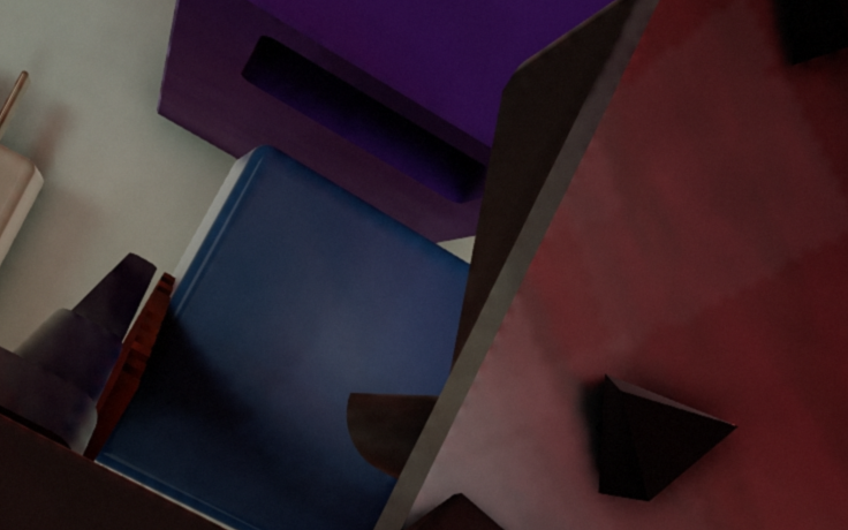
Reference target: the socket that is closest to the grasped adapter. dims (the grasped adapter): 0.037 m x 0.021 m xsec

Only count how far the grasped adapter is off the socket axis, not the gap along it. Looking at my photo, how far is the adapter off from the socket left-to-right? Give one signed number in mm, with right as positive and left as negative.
+5.6 mm
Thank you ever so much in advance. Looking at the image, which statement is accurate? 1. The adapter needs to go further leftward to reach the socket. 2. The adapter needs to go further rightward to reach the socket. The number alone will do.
1
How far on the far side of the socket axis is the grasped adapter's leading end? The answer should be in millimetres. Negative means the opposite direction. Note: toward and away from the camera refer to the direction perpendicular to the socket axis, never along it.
-6.0
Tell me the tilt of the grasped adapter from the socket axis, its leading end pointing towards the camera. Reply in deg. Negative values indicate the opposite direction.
+3
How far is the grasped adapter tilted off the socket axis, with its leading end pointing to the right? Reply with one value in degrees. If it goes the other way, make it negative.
+1
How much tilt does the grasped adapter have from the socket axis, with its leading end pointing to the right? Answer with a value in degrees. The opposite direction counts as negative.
+1
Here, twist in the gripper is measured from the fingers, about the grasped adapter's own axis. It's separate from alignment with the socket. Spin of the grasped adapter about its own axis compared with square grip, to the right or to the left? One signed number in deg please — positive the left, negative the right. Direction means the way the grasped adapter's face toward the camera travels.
-2
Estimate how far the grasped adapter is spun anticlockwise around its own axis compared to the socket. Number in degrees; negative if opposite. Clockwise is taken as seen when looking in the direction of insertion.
-2
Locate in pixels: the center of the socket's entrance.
[371, 128]
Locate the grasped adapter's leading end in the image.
[373, 210]
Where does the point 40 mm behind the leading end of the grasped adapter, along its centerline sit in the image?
[227, 475]
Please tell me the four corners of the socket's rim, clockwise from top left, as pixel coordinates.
[262, 31], [520, 186], [457, 204], [239, 76]
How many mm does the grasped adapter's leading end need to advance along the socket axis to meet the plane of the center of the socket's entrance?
11.5 mm
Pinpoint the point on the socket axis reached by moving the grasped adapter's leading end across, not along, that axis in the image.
[333, 199]
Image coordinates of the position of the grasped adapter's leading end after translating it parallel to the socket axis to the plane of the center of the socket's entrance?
[413, 135]
